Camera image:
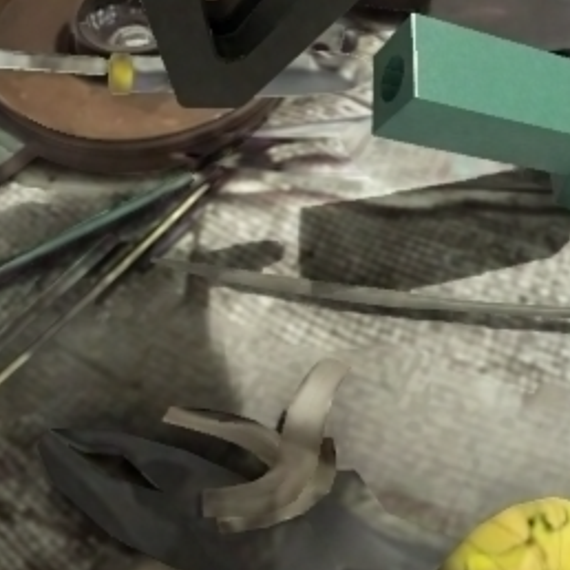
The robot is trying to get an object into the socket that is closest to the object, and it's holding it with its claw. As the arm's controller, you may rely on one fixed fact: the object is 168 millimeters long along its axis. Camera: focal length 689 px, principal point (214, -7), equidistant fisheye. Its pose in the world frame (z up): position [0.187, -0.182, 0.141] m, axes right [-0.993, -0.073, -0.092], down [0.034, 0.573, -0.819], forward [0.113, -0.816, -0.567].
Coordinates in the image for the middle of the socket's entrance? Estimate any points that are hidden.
(392, 78)
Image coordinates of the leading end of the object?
(370, 71)
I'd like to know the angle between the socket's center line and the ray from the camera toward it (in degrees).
66
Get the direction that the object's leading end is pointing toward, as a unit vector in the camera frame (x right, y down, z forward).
[0.97, 0.03, 0.25]
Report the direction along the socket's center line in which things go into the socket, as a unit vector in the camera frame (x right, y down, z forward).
[0.96, 0.26, 0.14]
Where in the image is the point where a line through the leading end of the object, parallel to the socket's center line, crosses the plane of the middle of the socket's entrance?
(385, 75)
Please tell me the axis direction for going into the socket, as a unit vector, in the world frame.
[-0.92, -0.04, -0.38]
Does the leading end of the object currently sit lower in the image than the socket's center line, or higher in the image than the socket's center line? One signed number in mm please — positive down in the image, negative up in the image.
-0.2
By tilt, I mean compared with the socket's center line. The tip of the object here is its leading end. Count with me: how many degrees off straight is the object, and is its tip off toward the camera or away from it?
6 degrees, away from the camera.
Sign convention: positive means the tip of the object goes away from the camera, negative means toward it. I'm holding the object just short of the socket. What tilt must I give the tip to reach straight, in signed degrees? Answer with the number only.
-6
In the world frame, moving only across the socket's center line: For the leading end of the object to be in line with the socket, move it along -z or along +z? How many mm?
1.9 mm +z
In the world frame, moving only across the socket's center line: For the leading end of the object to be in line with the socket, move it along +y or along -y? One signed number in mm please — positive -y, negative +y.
-3.0
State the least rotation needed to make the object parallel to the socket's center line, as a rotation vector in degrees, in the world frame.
[5, -7, -12]
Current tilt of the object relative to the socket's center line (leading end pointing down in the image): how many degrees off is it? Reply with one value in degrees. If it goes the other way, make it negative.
-13
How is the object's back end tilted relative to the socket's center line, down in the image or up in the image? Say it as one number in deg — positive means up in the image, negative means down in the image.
-13
